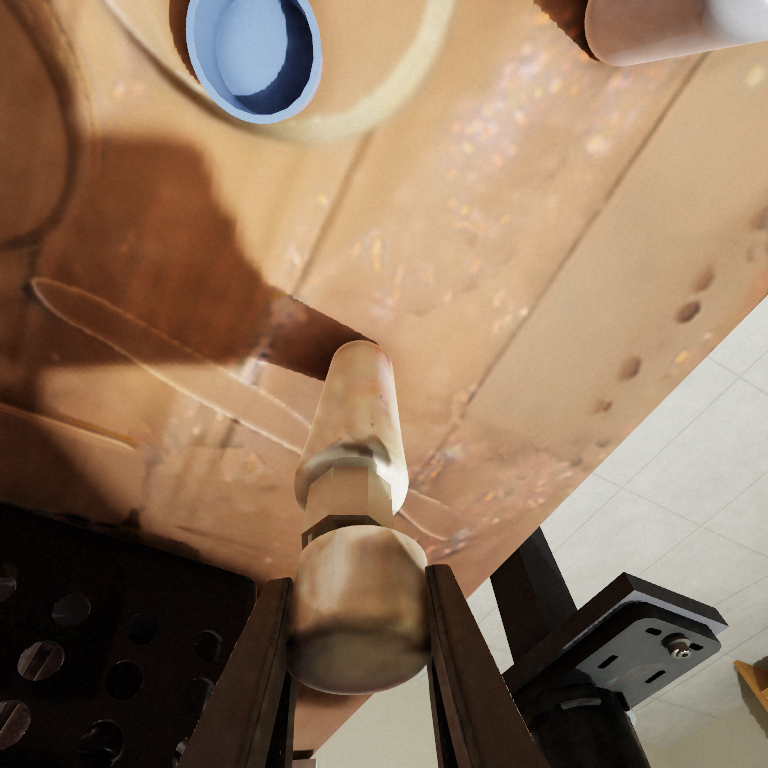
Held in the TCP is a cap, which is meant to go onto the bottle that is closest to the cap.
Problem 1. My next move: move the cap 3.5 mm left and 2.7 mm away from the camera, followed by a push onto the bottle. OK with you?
No. Swing the cap's back end 4° towards the camera, pivoting on its leading end. Then make that move, and slide it straight on.

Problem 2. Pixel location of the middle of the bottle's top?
[347, 547]

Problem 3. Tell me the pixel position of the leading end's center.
[362, 562]

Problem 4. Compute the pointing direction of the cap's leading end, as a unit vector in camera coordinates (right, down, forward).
[-0.01, -0.55, 0.83]

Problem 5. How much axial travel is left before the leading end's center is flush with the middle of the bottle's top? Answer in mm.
6.3 mm

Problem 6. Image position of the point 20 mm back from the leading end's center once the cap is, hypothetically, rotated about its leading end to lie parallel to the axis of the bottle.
[361, 658]

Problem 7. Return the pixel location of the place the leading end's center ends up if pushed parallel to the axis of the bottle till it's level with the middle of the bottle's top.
[362, 539]

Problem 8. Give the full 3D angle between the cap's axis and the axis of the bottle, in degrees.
5°
